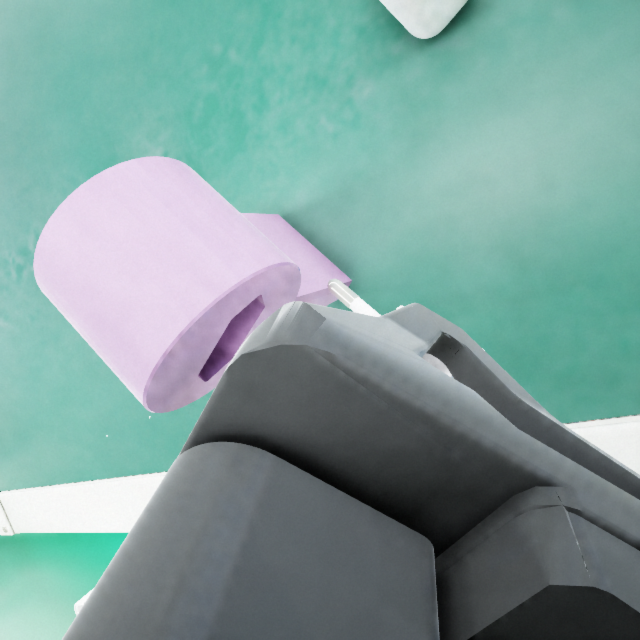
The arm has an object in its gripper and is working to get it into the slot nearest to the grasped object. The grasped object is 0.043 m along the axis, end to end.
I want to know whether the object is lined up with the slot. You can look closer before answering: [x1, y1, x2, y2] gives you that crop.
[80, 70, 470, 460]
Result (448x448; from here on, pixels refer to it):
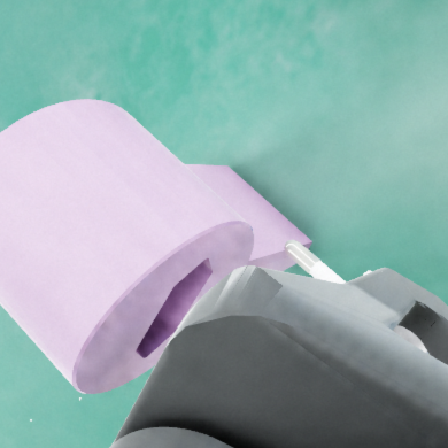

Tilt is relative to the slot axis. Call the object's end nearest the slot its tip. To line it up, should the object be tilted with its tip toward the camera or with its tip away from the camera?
Tilt it 7° with its tip toward the camera.

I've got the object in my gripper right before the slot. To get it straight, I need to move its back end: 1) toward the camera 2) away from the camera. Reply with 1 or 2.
2

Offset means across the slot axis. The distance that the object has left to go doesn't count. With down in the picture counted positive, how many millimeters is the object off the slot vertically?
-22.9 mm

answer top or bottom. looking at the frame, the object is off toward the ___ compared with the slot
top

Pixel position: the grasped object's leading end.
(270, 271)

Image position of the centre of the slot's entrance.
(174, 311)

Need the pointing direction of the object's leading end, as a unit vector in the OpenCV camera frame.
[-0.69, -0.65, 0.32]

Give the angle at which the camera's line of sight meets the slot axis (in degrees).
72

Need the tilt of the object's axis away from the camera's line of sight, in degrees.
69

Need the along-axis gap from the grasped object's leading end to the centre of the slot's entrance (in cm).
1.09

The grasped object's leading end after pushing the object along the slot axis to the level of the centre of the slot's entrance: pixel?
(238, 241)

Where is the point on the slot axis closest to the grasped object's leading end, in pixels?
(204, 342)
